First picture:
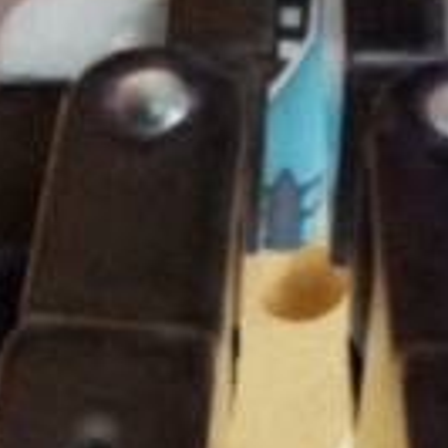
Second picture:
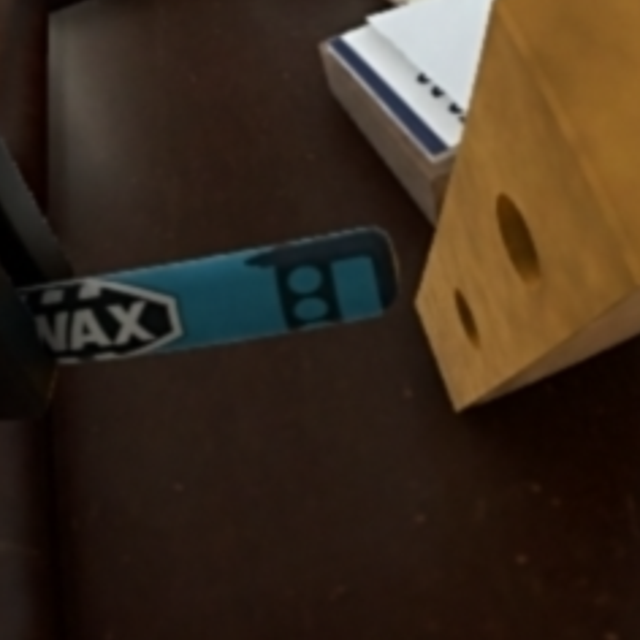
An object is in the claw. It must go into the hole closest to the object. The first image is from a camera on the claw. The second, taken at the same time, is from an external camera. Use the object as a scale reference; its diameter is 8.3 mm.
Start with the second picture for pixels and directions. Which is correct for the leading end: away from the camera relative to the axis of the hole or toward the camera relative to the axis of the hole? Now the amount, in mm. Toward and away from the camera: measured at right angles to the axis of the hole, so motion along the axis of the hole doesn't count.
2.9 mm toward
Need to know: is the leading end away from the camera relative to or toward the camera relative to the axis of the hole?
Toward
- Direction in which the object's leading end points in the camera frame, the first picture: [-0.01, 0.72, 0.69]
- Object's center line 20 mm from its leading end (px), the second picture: [188, 302]
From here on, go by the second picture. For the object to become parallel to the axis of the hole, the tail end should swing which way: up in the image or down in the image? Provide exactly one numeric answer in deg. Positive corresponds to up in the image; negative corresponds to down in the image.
-9
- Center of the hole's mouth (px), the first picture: [301, 283]
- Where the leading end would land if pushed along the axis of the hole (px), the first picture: [297, 311]
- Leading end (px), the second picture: [398, 264]
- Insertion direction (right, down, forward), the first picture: [0.18, 0.73, 0.66]
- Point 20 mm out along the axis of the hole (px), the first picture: [272, 149]
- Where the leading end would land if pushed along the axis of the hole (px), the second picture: [517, 217]
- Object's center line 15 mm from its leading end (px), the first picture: [285, 126]
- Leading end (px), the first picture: [279, 231]
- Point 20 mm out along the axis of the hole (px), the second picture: [324, 314]
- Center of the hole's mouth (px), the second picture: [517, 241]
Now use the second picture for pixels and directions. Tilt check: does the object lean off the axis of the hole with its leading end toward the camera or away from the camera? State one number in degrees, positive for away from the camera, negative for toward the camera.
-6
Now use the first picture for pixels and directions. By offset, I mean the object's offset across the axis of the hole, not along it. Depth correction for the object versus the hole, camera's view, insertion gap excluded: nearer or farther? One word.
farther
